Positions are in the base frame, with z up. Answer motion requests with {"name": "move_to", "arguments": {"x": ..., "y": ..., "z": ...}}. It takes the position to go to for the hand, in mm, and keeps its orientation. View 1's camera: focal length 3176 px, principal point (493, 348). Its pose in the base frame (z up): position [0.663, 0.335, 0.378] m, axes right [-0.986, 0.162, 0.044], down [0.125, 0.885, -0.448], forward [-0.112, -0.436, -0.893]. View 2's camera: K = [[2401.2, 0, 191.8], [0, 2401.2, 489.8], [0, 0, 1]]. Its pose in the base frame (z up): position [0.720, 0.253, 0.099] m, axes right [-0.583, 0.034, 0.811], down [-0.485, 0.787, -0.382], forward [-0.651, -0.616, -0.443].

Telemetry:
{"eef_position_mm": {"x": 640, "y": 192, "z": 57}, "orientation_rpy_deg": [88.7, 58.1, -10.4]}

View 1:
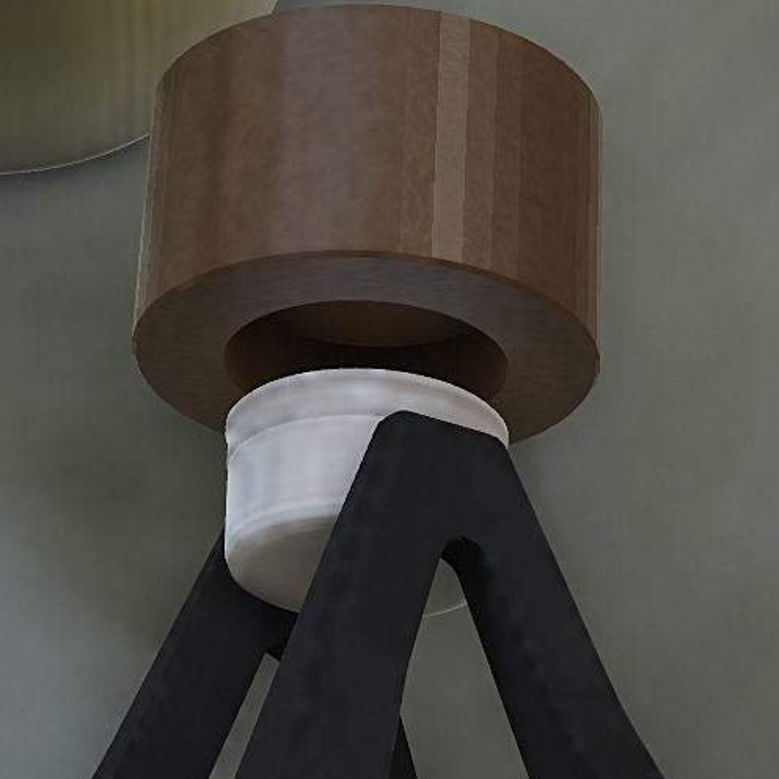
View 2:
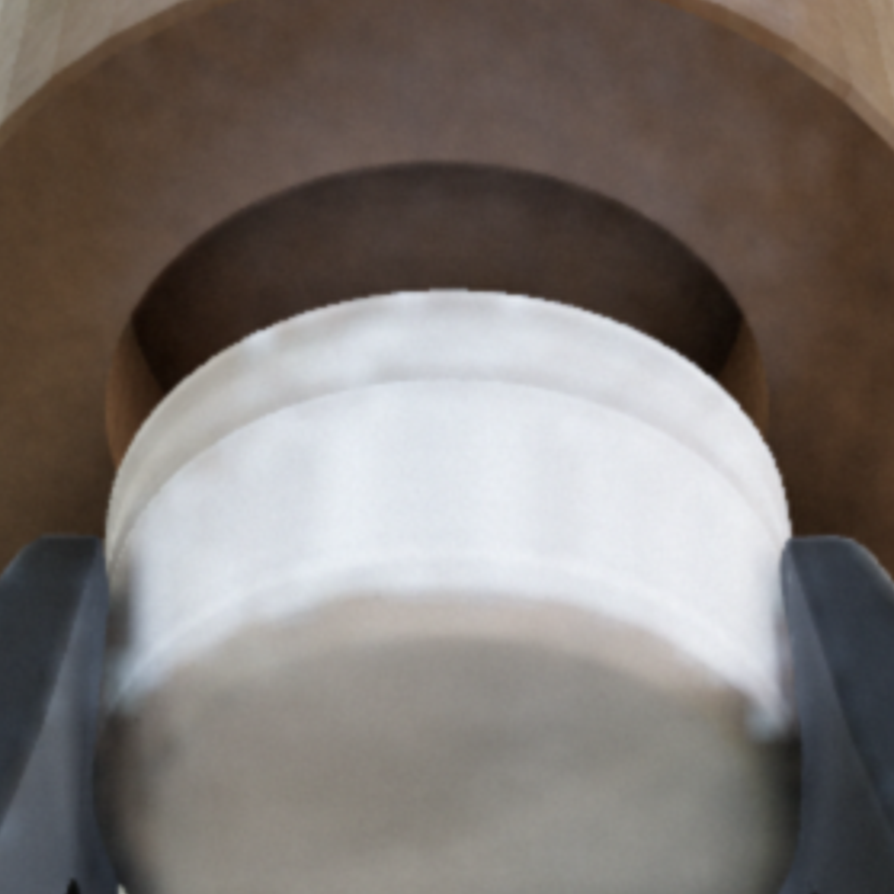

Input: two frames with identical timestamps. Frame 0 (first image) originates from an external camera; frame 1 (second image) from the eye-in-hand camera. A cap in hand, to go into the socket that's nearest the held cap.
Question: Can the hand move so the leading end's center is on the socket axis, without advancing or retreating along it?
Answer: {"name": "move_to", "arguments": {"x": 640, "y": 192, "z": 57}}
